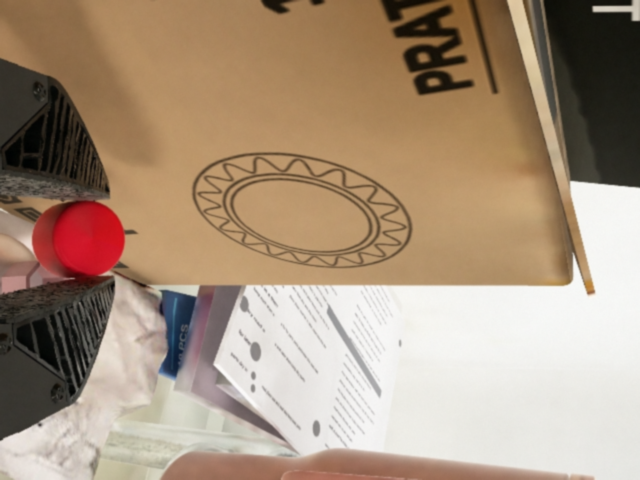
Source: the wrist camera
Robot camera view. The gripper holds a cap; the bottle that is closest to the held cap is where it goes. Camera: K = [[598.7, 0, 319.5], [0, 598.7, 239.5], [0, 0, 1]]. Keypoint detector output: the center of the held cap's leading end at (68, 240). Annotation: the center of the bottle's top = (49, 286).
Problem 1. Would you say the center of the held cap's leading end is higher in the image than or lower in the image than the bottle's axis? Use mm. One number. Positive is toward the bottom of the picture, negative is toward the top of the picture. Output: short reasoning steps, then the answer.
Leading end at (68, 240), bottle at (49, 286)
Gap along the axis ≈ 14.0 mm
Pushed straight on, it lands at (37, 242)
Its miss has a component of 43.8 px toward the top of the picture
Scale that way ≈ 3.02 px/mm
Offset = 43.8 / 3.02 = 14.5 mm
So: -14.5
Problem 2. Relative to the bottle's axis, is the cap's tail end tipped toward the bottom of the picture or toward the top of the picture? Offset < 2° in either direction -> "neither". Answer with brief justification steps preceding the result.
Leading end at (68, 240)
10 mm back along its center line: (83, 239)
If it were straight, that would be at (91, 238)
The difference has a component of 0.3 px toward the bottom of the picture
At about 3.23 px/mm, that's 0.3 / 3.23 = 0.1 mm
Its tail end leans asin(0.1 / 10) = 1° that way, so its leading end points toward the top of the picture
So: neither
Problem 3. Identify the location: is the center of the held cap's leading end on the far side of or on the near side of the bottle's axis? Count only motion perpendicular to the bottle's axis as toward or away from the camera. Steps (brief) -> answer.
Leading end at (68, 240), bottle at (49, 286)
Gap along the axis ≈ 14.0 mm
Pushed straight on, it lands at (37, 242)
Its miss has a component of 9.9 px to the near side
Scale that way ≈ 2.56 px/mm
Offset = 9.9 / 2.56 = 3.9 mm
So: near side
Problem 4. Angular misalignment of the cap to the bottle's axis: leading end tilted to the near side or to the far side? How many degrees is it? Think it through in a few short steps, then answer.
Leading end at (68, 240)
10 mm back along its center line: (83, 239)
If it were straight, that would be at (91, 238)
The difference has a component of 6.8 px to the near side
At about 2.52 px/mm, that's 6.8 / 2.52 = 2.7 mm
Its tail end leans asin(2.7 / 10) = 16° that way, so its leading end points to the far side
So: far side, 16°
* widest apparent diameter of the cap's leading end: 75 px
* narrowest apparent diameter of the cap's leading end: 72 px
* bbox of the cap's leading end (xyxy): [30, 203, 102, 277]
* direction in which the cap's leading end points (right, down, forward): [-0.75, 0.04, 0.66]
